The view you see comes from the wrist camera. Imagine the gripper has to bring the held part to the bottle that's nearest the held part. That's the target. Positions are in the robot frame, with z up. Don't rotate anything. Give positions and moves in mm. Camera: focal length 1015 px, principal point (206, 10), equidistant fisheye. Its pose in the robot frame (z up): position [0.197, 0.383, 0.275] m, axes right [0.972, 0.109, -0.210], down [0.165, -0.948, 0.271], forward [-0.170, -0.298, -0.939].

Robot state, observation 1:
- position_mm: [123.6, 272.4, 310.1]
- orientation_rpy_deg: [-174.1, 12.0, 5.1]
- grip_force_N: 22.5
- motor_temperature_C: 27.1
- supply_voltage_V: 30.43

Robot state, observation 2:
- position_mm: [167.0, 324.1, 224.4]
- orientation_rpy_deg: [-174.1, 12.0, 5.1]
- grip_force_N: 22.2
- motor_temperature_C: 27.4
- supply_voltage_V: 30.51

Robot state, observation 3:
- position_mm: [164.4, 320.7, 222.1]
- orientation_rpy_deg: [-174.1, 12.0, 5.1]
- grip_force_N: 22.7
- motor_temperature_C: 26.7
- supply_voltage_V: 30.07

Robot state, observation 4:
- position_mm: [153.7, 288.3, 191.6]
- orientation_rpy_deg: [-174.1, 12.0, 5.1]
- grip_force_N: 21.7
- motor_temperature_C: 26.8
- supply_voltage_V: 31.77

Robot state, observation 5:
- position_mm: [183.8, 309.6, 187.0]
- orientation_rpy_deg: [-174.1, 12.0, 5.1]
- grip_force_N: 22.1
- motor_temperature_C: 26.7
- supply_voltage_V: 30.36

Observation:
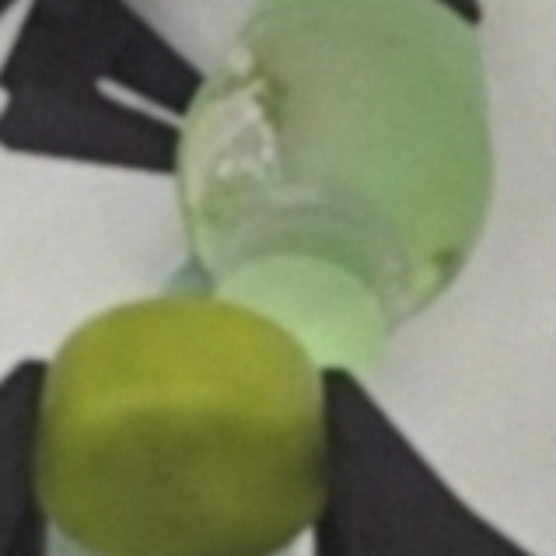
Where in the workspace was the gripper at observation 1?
[123.6, 272.4, 310.1]
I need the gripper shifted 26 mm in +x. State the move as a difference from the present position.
[26.0, 0.0, 0.0]
